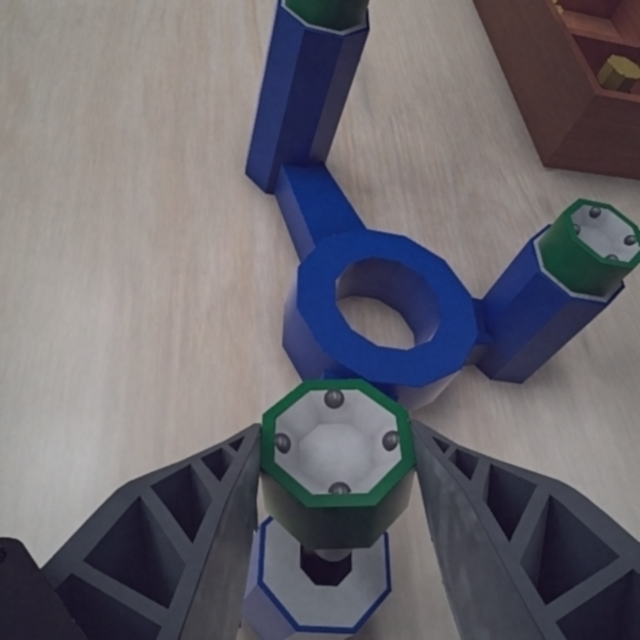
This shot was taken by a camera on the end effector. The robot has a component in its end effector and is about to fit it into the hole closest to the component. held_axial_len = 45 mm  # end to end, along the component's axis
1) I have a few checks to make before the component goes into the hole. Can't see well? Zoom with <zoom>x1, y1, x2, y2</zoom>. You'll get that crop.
<zoom>250, 420, 470, 640</zoom>
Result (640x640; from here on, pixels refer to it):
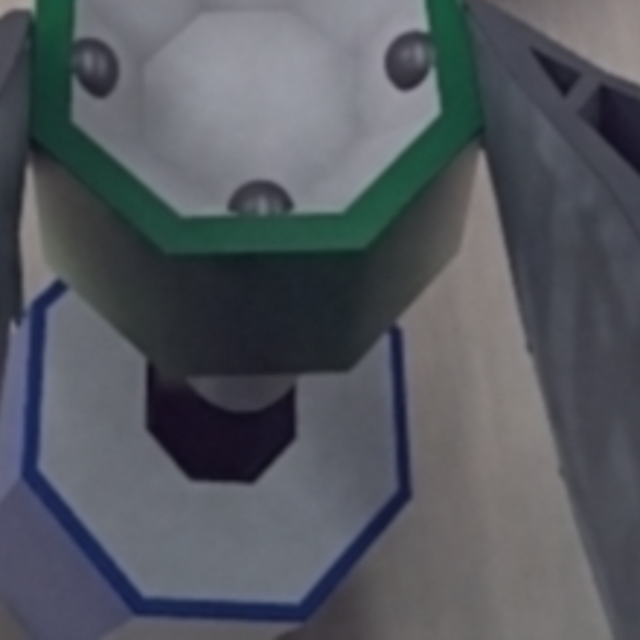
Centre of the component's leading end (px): x=241, y=357
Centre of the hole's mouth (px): x=221, y=399
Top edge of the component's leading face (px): x=240, y=299
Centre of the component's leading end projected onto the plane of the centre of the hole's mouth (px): x=205, y=391
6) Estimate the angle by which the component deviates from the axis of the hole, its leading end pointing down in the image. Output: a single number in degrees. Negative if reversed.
12
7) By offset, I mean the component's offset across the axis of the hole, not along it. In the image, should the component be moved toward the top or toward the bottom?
Bottom
